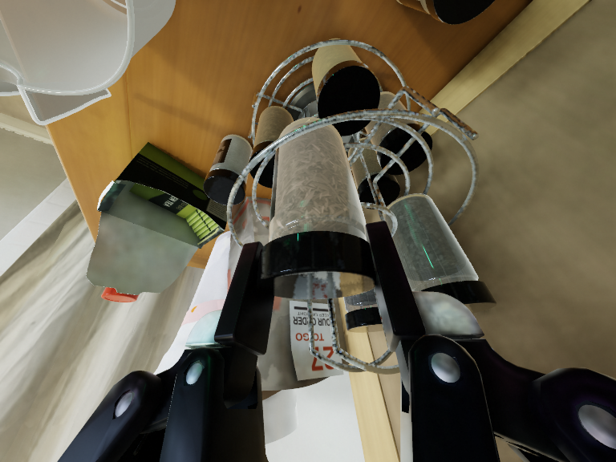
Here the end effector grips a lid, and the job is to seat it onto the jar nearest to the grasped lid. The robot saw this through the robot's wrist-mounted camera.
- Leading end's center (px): [315, 257]
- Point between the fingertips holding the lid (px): [315, 244]
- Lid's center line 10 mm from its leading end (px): [316, 281]
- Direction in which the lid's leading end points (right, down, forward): [-0.02, -0.87, 0.49]
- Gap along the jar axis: 4 mm
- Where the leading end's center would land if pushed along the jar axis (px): [315, 250]
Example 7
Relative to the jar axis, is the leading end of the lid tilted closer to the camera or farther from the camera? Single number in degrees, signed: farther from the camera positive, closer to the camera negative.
-6
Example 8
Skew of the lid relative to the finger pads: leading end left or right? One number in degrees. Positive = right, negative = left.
1
